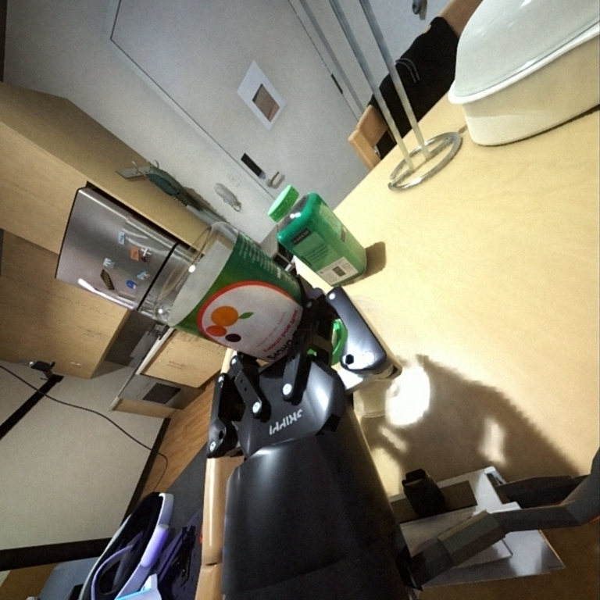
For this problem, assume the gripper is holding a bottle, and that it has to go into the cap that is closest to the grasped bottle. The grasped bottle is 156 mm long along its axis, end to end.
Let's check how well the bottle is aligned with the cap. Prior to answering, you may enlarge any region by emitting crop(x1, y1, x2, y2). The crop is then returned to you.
crop(140, 200, 380, 440)
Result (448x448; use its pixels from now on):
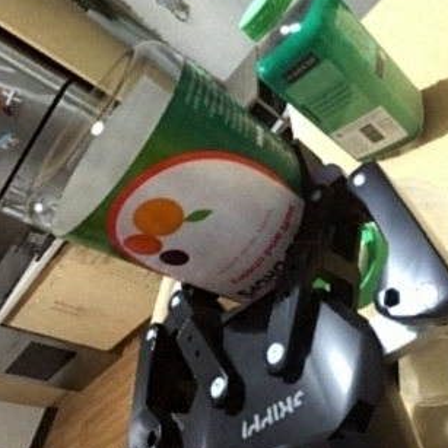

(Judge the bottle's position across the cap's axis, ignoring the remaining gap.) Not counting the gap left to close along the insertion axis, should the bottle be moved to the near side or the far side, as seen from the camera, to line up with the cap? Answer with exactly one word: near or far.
far

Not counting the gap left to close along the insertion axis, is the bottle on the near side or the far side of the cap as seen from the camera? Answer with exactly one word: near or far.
near

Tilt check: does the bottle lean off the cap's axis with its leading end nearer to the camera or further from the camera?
Further

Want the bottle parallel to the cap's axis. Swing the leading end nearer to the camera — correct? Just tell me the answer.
Yes

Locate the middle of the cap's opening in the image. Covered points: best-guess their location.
x=340, y=258

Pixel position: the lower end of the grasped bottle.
x=333, y=265

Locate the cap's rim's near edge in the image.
x=368, y=274

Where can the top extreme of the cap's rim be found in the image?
x=360, y=221

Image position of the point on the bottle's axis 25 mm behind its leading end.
x=308, y=251

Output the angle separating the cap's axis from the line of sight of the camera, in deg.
48

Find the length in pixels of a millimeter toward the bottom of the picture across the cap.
1.5

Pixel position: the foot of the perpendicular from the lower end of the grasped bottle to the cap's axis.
x=334, y=255

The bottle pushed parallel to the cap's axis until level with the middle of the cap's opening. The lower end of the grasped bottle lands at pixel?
x=339, y=269
